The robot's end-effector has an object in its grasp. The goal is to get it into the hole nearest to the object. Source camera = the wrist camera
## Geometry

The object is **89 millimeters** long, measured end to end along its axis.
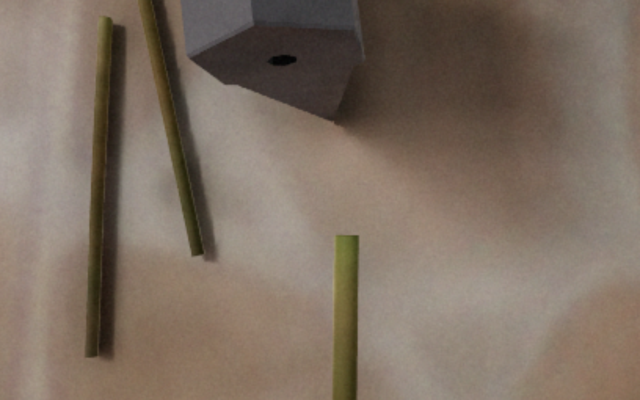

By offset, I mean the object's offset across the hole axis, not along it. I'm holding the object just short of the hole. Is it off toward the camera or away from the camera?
It's off toward the camera.

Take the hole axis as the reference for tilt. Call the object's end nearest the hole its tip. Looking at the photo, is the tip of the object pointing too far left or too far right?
It's pointing too far right.

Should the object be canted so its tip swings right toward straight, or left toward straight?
Left

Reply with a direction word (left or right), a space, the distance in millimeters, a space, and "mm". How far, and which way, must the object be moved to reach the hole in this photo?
left 6.8 mm

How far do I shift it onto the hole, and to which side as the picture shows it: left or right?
6.8 mm to the left
